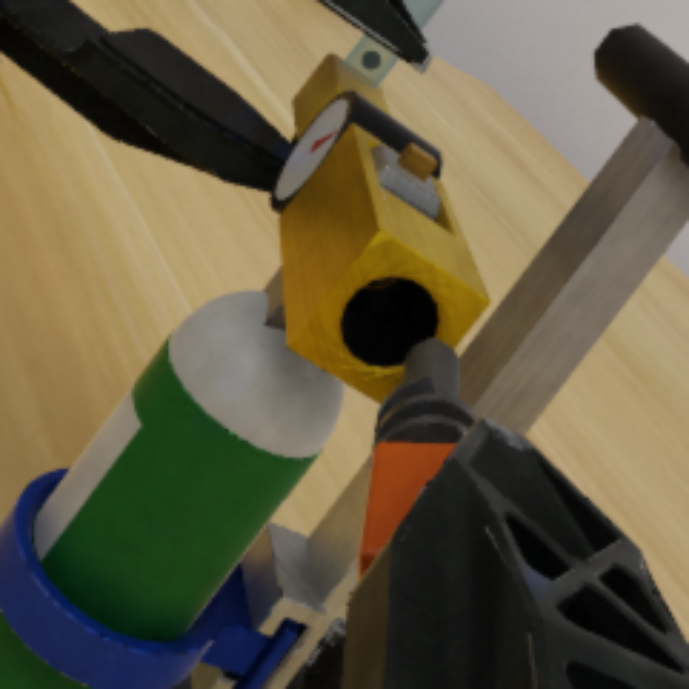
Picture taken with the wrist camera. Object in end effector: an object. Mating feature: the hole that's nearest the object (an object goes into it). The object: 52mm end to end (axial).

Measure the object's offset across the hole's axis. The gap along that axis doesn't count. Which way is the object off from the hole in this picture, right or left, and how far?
Right, 4.7 mm
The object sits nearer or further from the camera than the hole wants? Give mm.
Further, 2.4 mm.
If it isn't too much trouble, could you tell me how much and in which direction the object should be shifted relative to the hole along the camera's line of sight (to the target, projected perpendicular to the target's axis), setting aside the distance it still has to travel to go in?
2.4 mm toward the camera
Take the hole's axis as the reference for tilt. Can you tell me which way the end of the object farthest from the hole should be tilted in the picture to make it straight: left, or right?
Right
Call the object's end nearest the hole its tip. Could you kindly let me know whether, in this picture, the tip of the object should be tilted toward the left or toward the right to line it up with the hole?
The tip should be tilted toward the left.
